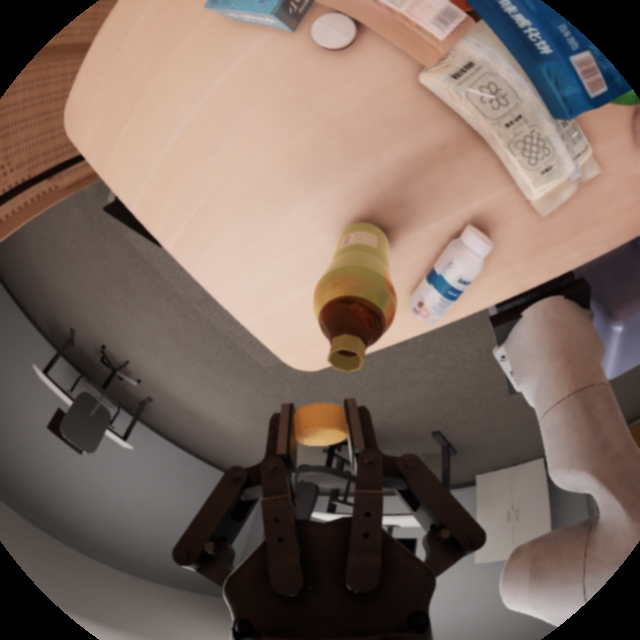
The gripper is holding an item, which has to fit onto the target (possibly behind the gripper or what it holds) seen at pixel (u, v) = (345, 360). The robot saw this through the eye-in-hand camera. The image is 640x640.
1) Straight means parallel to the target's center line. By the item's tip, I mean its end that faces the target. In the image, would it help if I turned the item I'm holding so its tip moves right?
Yes
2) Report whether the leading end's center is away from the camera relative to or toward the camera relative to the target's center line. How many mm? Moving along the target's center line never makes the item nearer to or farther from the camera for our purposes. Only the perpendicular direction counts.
Away, 5.4 mm
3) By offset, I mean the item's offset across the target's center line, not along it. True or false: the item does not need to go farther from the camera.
True
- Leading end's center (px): [319, 413]
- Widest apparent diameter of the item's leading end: 51 px
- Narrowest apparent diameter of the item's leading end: 21 px
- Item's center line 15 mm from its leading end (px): [321, 436]
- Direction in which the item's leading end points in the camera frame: [-0.06, -0.70, 0.71]
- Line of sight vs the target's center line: 51 degrees
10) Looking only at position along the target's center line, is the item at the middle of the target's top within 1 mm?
No
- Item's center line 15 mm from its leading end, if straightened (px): [314, 435]
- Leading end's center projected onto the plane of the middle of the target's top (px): [331, 362]
